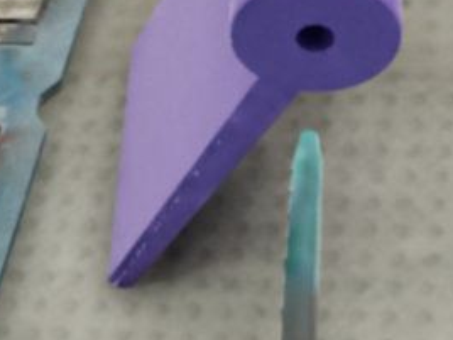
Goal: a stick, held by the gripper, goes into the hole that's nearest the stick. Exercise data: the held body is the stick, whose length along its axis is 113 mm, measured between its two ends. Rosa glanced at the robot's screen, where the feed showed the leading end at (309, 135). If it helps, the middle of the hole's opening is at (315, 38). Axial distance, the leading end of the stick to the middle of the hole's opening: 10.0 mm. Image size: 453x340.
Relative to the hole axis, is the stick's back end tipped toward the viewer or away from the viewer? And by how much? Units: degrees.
Away, 1 deg
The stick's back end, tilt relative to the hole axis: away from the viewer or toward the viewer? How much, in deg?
Away, 1 deg
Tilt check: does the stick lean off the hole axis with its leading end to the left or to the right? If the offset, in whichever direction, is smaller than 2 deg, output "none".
none
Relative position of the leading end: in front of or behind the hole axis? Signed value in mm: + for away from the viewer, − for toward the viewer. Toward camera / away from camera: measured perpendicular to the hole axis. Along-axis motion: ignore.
5
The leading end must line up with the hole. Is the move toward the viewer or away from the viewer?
Toward
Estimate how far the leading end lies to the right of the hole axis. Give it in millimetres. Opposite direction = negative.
0
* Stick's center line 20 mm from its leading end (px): (300, 289)
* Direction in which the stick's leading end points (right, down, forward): [0.06, -0.85, 0.52]
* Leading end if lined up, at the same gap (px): (313, 109)
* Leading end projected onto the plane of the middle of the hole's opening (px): (310, 65)
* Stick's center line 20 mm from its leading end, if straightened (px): (304, 288)
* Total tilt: 1 deg
